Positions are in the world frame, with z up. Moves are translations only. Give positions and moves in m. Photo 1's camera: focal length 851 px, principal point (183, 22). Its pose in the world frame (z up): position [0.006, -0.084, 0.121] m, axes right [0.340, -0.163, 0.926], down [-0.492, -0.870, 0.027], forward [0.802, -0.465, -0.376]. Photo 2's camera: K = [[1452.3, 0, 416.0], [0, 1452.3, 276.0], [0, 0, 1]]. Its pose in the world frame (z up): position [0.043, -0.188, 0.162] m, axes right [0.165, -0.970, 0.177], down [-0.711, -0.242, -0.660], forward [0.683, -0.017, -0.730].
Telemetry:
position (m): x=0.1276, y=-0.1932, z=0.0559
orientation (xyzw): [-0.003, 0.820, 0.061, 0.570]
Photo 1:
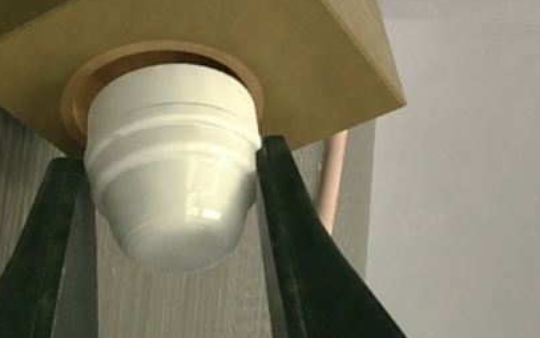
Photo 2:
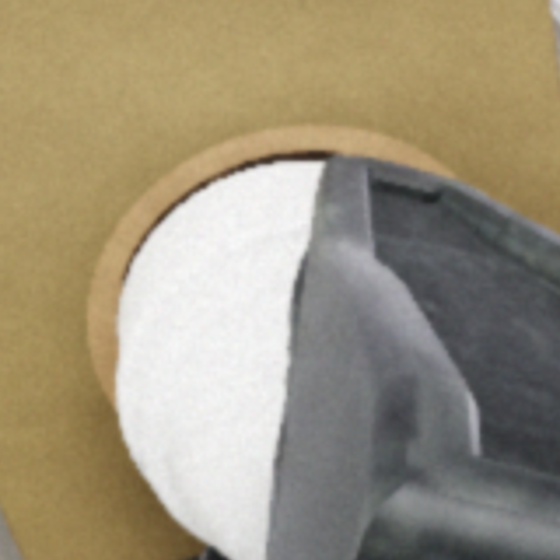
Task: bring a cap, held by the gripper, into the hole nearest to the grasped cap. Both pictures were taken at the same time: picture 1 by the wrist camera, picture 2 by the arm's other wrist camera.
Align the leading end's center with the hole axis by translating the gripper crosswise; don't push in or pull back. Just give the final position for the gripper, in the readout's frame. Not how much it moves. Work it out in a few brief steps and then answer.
Now at x=0.1276, y=-0.1932, z=0.0559
Move by x=-0.0002, y=-0.0016, z=-0.0022
x: 0.1276 - 0.0002 = 0.1274
y: -0.1932 - 0.0016 = -0.1948
z: 0.0559 - 0.0022 = 0.0537
So: x=0.1274, y=-0.1948, z=0.0537
